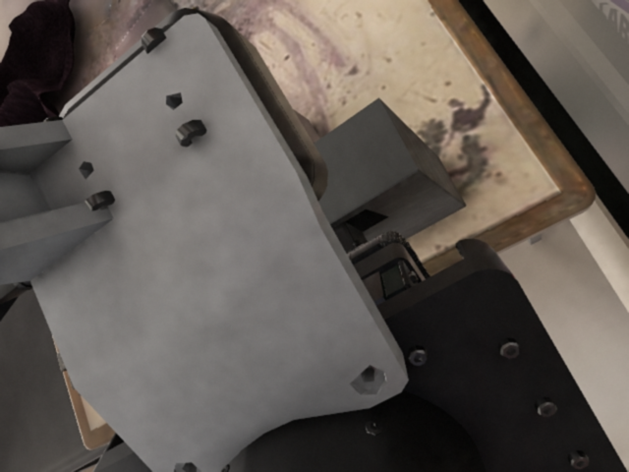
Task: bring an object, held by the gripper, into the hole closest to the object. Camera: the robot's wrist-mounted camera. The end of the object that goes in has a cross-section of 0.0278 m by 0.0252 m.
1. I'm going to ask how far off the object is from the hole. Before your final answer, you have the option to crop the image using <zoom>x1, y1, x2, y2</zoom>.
<zoom>210, 130, 450, 370</zoom>
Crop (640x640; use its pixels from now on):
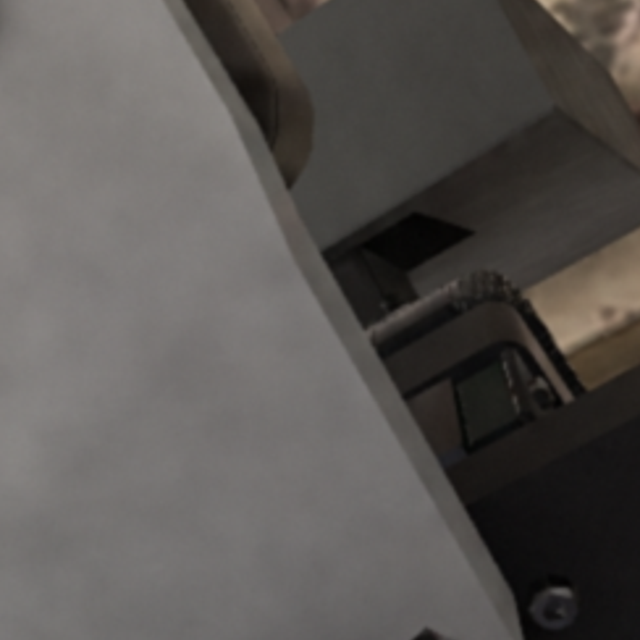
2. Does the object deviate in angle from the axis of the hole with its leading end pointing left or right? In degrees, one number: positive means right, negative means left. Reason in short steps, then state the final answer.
Leading end at (315, 293)
10 mm back along its center line: (341, 348)
If it were straight, that would be at (341, 349)
The difference has a component of 0.5 px right
At about 6.33 px/mm, that's 0.5 / 6.33 = 0.1 mm
Its back end leans asin(0.1 / 10) = 1° that way, so its leading end points left
=> -1
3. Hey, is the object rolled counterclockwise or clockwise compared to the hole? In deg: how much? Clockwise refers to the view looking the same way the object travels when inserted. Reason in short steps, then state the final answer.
Across its leading end, its midline runs from (251, 328) to (382, 256)
Matched to the hole, that would run from (255, 329) to (378, 255)
So it's rolled about 8° clockwise
=> clockwise, 8°
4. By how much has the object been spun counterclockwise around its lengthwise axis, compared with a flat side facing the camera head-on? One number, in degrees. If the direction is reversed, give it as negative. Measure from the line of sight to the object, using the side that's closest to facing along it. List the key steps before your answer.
Across its leading end, its midline runs from (251, 328) to (382, 256)
Square to the camera, that would run from (246, 326) to (385, 260)
So it's rolled about 14° counterclockwise
=> 14
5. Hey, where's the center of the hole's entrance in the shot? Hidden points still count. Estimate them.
(379, 263)
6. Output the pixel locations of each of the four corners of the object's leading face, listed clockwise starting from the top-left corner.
(217, 320), (356, 242), (404, 269), (280, 336)
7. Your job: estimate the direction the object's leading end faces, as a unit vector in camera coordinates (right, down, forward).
[-0.40, -0.87, 0.27]
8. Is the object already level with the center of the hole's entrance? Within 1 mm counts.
yes
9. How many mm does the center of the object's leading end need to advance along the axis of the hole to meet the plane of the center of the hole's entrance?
0.1 mm
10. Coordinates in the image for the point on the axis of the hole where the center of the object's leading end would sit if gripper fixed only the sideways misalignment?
(379, 263)
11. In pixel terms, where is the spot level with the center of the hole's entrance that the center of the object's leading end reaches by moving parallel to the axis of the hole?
(315, 292)
